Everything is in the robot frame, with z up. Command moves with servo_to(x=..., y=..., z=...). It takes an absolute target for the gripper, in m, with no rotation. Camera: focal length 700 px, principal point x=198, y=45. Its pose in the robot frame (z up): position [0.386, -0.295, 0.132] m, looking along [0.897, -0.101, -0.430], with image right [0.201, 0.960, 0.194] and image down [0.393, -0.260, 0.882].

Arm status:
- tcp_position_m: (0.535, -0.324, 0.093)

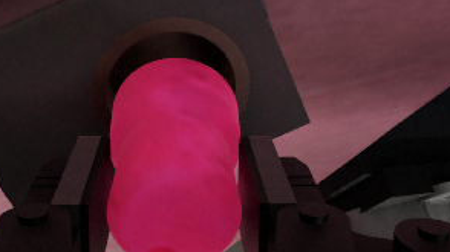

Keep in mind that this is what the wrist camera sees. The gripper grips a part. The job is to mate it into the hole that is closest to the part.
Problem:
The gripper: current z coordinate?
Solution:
0.093
